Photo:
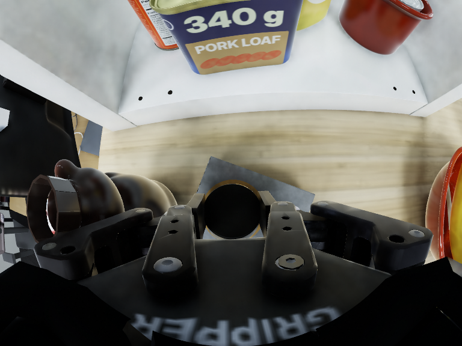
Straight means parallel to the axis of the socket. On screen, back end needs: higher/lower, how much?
Lower, 22°

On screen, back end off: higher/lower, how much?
Higher, 22°

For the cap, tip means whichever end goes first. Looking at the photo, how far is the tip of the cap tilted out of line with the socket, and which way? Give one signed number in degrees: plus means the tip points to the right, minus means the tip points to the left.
-4°

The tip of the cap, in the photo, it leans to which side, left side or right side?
left

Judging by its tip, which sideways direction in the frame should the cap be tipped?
Right

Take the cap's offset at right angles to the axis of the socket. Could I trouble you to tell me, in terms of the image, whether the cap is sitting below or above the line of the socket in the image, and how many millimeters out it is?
Below, 2.9 mm

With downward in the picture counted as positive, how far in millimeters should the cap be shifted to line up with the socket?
-2.9 mm

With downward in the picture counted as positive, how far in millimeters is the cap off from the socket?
+2.9 mm
